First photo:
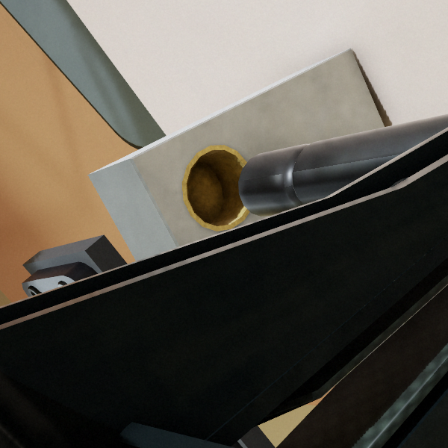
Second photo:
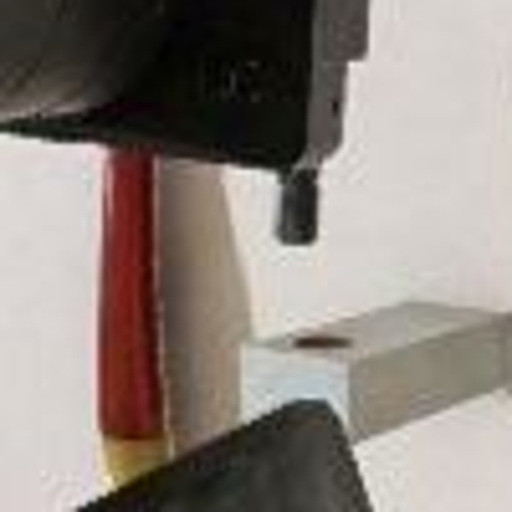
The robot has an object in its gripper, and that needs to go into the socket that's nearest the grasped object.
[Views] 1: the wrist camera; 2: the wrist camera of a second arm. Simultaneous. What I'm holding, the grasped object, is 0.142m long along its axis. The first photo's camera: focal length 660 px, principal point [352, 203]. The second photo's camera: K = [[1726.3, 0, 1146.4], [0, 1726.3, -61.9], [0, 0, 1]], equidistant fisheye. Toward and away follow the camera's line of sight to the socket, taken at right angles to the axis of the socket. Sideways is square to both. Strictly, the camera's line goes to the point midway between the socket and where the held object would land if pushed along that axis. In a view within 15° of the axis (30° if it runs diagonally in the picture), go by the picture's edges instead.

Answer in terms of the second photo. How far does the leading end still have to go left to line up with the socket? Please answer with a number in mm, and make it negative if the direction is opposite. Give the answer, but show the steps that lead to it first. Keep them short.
Leading end at [295, 242], socket at [324, 342]
Gap along the axis ≈ 23.0 mm
Pushed straight in, it lands at [298, 348]
Its miss has a component of 26.2 px left
Scale that way ≈ 4.49 px/mm
Offset = 26.2 / 4.49 = 5.8 mm
Answer: -5.8
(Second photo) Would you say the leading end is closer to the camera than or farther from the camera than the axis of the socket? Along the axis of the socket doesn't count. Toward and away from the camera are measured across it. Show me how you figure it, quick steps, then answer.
The second photo: leading end at [295, 242], socket at [324, 342]
The first photo: leading end at [260, 185], socket at [220, 188]
Let g be the gap along the axis, d the offset away from the second photo's camera, and s the offset to the right in the second photo
s ≈ -5.8 mm
In the second photo it looks 21.1 mm out along the axis: 0.98 g + 0.21 d = 21.1
In the first photo it looks 1.3 mm across the axis (down is positive): -0.78 d + 0.63 s = 1.3
Solving: g = 22.9 mm, d = -6.4 mm
Answer: closer
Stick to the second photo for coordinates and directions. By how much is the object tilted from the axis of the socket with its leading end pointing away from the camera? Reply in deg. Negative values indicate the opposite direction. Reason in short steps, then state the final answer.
If it were straight, the object would be seen about 81° from end-on
It's seen about 78° from end-on
Its back end leans 81 - 78 = 3° closer to the camera, so its leading end points farther from the camera
Answer: 3
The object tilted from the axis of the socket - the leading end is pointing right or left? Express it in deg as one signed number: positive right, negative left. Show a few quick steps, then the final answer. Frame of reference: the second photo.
Leading end at [295, 242]
10 mm back along its center line: [296, 196]
If it were straight, that would be at [295, 195]
The difference has a component of 1.4 px right
At about 4.57 px/mm, that's 1.4 / 4.57 = 0.3 mm
Its back end leans asin(0.3 / 10) = 2° that way, so its leading end points left
Answer: -2
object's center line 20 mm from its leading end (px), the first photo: [347, 172]
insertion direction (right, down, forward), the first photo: [-0.71, 0.14, 0.69]
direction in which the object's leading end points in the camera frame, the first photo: [-0.72, 0.08, 0.69]
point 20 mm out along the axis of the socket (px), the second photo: [322, 251]
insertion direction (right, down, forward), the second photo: [-0.03, 1.00, -0.03]
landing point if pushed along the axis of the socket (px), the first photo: [186, 204]
